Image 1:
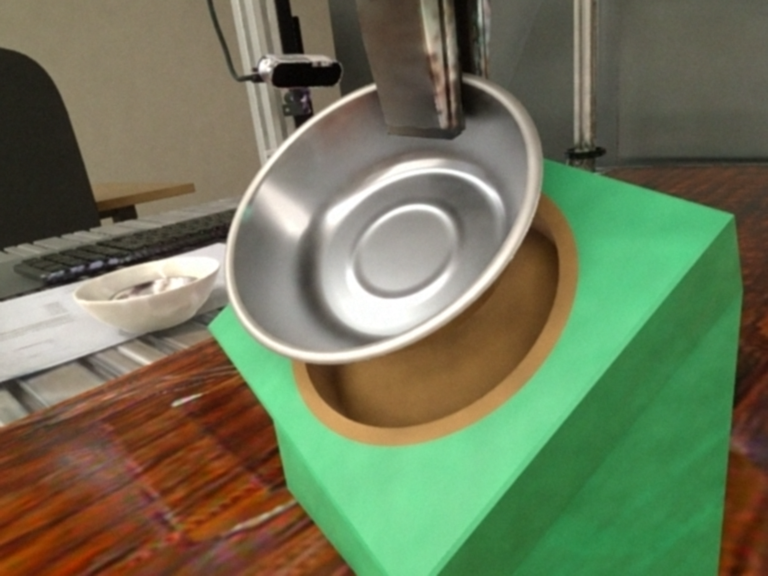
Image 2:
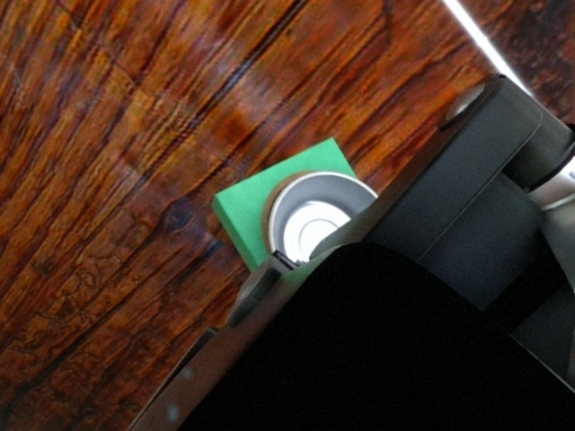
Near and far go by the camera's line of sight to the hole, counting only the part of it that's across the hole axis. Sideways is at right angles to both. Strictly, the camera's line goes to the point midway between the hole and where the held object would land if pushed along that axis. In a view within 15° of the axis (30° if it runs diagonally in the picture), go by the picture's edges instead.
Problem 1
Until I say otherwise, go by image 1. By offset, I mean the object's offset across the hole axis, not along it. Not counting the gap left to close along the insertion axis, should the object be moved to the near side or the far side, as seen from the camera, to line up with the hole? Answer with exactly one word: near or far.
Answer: near

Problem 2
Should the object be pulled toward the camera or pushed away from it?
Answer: pulled

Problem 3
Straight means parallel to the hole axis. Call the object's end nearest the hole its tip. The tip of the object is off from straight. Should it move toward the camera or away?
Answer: toward

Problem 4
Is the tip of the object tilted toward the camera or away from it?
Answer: away
